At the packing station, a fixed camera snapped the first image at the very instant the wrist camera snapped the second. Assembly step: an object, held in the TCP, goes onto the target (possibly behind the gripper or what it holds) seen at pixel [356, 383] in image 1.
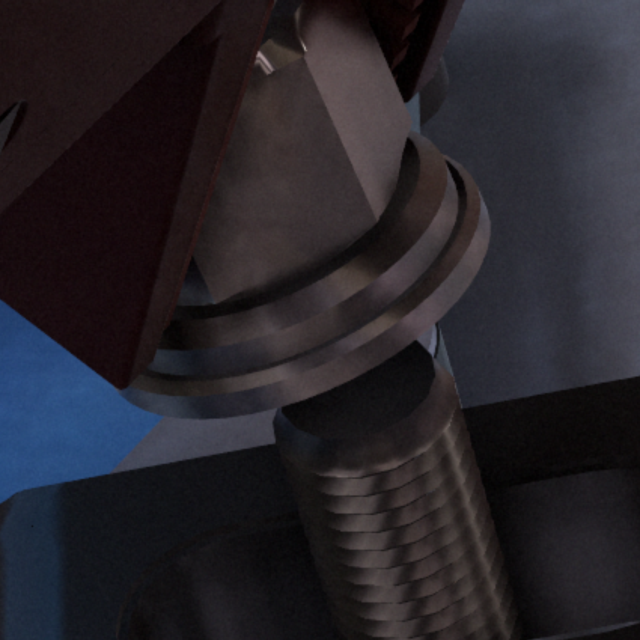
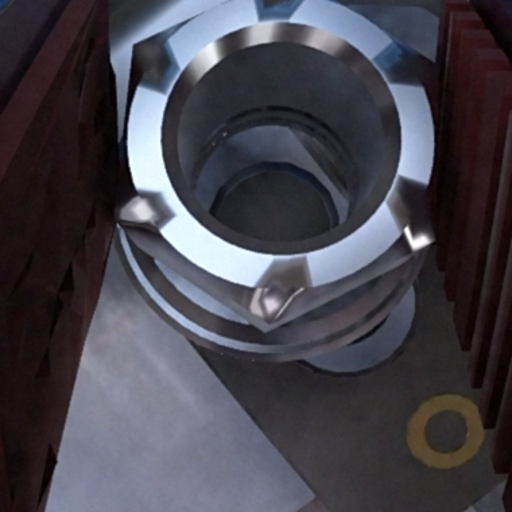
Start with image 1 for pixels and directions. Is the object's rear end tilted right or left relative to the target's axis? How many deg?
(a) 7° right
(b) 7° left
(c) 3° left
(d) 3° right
b
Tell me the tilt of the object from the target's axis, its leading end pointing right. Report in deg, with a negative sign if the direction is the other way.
+7
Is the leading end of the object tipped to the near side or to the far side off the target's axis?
Near side
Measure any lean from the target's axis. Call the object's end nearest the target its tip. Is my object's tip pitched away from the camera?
No.
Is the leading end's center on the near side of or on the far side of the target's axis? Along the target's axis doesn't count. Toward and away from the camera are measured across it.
Far side
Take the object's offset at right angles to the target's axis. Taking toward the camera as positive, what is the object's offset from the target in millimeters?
-2.4 mm
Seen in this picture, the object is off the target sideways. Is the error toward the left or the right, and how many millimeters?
Toward the left, 2.4 mm
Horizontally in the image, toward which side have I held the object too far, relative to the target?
The left.
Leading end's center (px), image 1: (296, 289)
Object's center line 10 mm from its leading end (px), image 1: (247, 185)
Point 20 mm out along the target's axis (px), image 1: (298, 189)
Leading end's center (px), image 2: (272, 199)
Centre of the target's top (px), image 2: (273, 228)
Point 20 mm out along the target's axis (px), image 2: (273, 241)
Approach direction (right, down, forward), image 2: [0.02, 0.05, 1.00]
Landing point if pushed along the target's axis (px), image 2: (272, 197)
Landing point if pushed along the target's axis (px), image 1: (321, 373)
